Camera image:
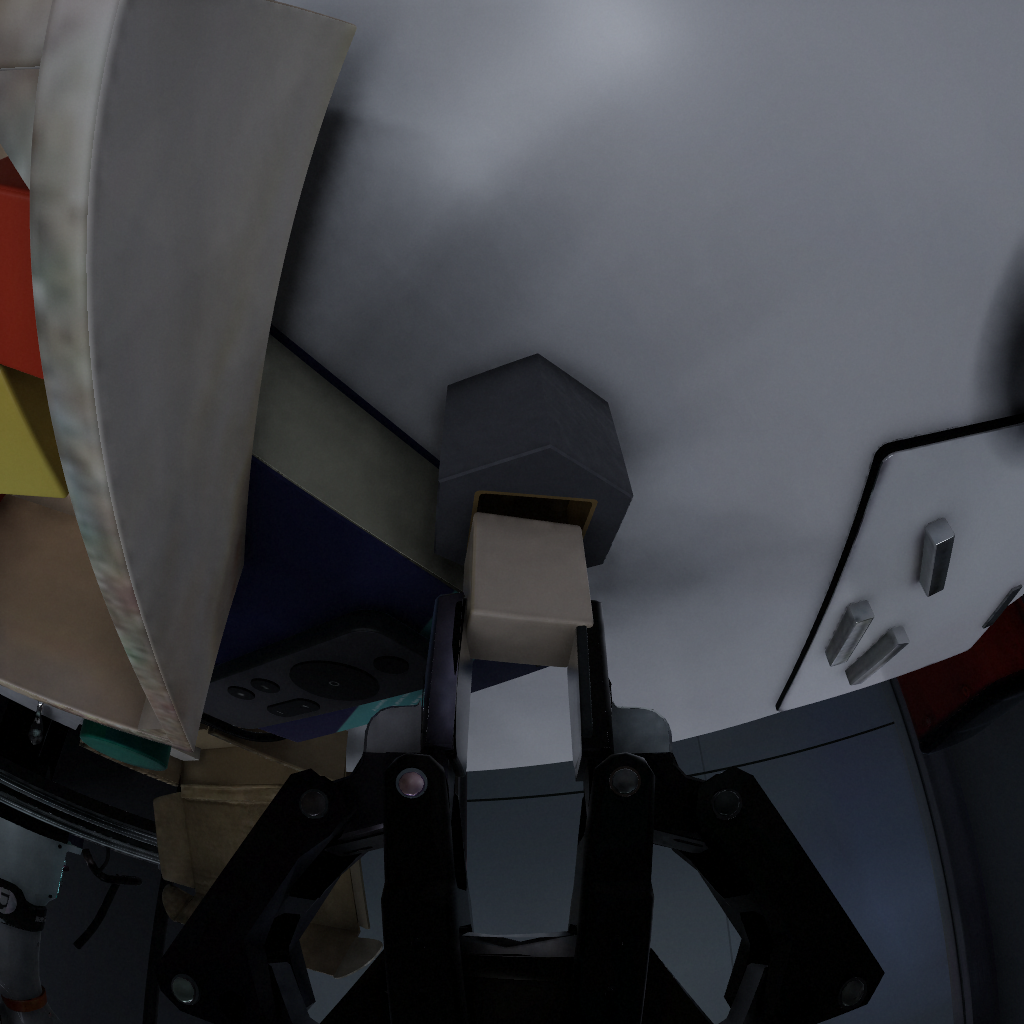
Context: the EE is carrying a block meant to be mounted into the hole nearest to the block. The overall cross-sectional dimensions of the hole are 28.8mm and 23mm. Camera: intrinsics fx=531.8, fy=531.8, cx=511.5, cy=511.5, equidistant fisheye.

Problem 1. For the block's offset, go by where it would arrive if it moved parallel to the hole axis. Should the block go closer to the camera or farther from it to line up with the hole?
Closer
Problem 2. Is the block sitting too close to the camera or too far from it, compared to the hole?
Too far
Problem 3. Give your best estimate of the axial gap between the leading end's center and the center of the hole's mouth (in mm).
4.3 mm
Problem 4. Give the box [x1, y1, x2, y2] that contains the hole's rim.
[470, 492, 593, 557]
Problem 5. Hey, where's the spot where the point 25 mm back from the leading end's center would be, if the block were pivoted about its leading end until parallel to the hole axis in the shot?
[525, 629]
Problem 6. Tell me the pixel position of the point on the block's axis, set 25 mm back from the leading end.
[519, 628]
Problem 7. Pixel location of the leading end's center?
[520, 544]
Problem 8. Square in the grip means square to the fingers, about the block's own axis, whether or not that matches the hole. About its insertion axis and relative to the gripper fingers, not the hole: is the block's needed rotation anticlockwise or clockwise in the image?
anticlockwise
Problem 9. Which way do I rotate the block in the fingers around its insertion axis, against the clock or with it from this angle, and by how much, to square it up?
Against the clock, 12°
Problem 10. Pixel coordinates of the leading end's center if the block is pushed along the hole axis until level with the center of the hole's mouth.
[519, 532]
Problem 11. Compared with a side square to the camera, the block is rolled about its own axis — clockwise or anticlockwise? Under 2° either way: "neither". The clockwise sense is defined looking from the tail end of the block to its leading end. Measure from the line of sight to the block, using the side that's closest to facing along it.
clockwise
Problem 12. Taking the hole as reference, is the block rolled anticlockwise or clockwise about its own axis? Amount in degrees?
clockwise, 2°
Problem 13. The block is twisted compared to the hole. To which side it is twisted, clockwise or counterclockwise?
Clockwise
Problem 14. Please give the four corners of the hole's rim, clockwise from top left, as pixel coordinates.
[479, 492], [593, 502], [572, 557], [470, 550]
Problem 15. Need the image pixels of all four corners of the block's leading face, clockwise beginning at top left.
[474, 509], [582, 524], [560, 575], [464, 563]
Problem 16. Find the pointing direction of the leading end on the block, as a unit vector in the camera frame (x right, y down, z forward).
[0.02, -0.73, 0.68]
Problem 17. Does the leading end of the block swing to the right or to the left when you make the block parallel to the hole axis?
left
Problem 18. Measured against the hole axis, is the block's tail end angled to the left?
yes
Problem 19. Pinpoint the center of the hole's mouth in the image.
[529, 527]
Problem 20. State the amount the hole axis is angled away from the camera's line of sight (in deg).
50°
